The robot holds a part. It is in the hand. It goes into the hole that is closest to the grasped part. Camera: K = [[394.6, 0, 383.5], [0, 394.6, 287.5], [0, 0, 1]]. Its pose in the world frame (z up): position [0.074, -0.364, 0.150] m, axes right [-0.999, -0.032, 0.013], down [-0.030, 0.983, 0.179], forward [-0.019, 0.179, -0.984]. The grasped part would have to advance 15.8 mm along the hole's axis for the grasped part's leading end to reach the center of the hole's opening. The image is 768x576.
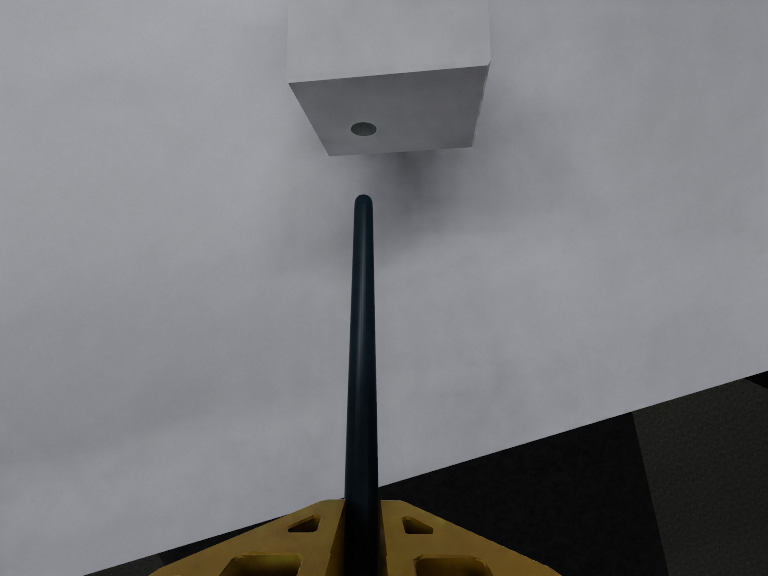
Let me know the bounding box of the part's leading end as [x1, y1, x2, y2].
[355, 191, 372, 198]

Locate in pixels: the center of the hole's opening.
(363, 129)

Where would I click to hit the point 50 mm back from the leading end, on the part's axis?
(362, 408)

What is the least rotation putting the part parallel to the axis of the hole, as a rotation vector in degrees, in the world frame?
[-2, 0, 0]

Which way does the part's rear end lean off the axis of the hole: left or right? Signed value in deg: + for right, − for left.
0

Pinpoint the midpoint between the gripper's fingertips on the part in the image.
(361, 519)

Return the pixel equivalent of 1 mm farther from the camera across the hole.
2.2

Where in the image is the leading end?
(363, 195)

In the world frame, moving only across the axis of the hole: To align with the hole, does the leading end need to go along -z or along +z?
+z

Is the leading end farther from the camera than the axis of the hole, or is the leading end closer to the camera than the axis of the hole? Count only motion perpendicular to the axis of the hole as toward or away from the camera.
farther

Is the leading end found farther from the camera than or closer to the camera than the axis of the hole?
farther

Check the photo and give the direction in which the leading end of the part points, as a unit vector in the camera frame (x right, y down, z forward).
[0.00, -0.98, 0.18]

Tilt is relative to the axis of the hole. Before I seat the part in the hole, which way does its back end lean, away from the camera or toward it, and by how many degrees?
Toward the camera, by 2 degrees.

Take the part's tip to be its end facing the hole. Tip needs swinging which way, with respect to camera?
Toward the camera.

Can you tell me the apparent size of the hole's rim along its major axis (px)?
26 px

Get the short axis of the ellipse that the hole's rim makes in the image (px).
14 px

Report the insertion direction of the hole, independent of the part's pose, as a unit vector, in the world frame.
[0.03, -0.95, -0.31]
